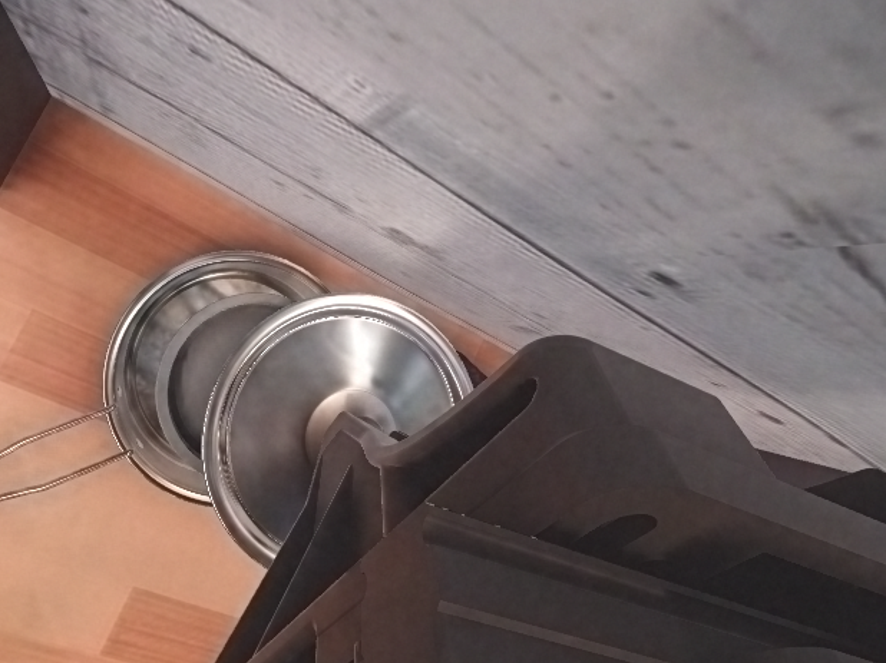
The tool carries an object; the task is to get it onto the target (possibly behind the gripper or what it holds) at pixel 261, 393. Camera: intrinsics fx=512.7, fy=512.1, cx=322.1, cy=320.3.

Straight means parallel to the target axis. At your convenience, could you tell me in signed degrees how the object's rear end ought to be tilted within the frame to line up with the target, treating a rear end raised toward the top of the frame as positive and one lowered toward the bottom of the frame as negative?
-5°
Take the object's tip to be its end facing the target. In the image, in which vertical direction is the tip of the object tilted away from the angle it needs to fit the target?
Down
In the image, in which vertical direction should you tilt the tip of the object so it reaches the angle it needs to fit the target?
Up
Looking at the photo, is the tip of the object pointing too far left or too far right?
It's pointing too far right.
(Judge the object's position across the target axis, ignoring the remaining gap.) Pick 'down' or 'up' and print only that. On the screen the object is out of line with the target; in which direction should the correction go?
up
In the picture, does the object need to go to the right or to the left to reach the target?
It needs to go to the left.
